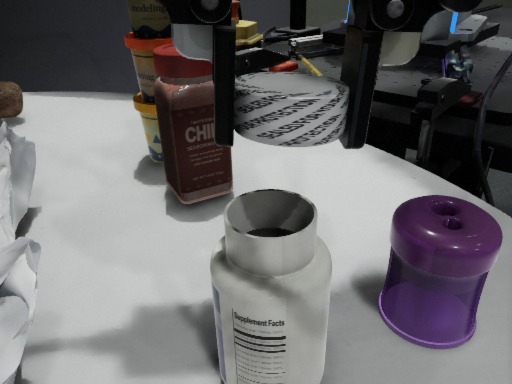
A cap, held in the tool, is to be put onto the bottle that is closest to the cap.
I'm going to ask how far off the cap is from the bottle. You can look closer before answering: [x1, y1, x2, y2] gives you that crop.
[120, 10, 400, 290]
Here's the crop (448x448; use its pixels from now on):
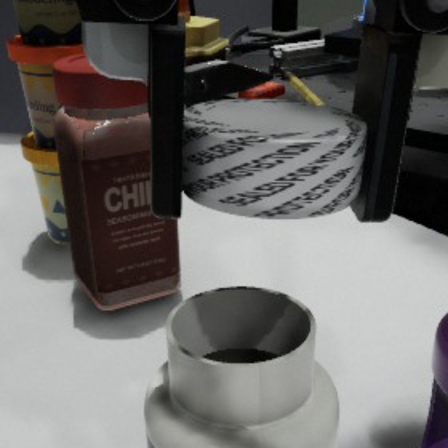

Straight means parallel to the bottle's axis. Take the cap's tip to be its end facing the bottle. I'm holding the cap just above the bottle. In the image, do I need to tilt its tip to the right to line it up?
Yes

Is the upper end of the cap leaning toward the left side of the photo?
No

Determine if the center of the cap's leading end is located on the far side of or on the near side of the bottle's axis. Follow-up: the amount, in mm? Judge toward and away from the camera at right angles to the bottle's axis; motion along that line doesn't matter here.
14 mm to the far side

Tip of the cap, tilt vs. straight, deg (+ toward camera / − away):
3°

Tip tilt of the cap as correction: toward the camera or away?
As correction, the tip should be tilted 3° away from the camera.
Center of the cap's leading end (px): [267, 189]
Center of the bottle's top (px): [240, 323]
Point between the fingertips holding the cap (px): [267, 210]
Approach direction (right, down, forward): [0.02, 0.87, 0.49]
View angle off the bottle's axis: 58 degrees
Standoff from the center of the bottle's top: 26 mm
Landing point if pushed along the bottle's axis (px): [266, 292]
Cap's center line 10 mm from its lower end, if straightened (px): [268, 145]
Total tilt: 5 degrees
